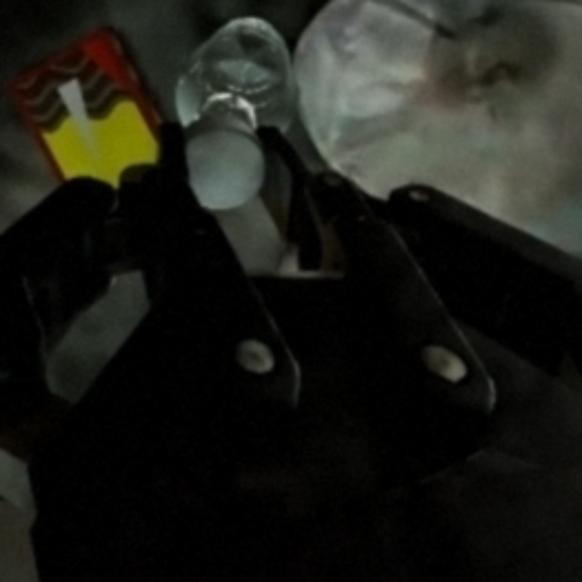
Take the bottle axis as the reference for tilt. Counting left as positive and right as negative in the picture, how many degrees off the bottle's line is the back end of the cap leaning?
-18°
